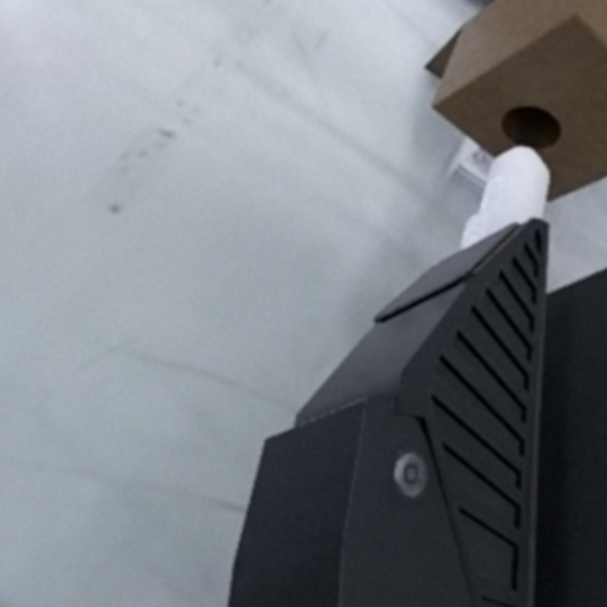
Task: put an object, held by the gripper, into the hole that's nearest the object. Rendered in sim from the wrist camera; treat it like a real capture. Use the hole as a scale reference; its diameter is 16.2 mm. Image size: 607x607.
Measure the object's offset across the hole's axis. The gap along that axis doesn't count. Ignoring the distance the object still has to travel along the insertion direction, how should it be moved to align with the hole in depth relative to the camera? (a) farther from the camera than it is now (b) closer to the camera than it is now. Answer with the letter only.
a

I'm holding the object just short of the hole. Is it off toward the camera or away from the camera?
It's off toward the camera.

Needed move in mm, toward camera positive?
-6.2 mm

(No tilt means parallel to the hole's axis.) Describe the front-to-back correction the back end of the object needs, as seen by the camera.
Leaning toward the camera

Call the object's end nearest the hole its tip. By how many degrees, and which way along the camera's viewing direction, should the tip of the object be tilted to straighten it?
8° away from the camera

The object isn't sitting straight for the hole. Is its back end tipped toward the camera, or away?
Away
